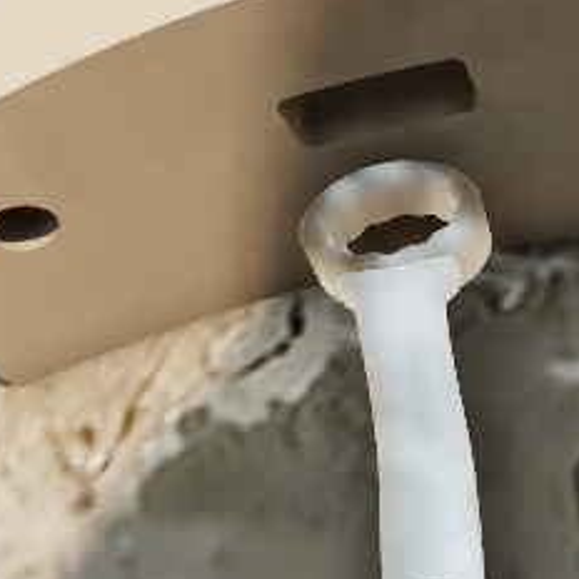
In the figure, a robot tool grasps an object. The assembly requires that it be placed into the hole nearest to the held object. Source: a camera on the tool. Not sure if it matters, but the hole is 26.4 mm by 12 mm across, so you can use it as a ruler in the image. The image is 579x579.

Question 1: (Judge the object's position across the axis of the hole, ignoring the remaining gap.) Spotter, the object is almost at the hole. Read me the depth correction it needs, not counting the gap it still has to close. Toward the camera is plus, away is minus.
+14.0 mm
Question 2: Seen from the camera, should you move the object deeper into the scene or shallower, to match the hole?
Shallower
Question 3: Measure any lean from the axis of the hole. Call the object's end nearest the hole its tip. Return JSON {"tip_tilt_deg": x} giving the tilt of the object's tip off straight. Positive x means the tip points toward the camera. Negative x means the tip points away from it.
{"tip_tilt_deg": -4}
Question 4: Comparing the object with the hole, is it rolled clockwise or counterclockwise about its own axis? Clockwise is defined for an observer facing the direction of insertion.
clockwise
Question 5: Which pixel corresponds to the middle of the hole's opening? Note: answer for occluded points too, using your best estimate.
(379, 103)
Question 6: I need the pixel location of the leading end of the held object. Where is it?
(393, 182)
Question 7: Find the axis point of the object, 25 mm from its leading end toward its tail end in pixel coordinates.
(399, 287)
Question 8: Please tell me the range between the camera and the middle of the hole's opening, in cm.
17.2 cm
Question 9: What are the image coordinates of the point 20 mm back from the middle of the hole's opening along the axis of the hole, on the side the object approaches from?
(384, 187)
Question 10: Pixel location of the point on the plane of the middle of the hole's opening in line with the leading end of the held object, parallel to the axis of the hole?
(392, 162)
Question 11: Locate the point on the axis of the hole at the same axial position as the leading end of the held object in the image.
(380, 123)
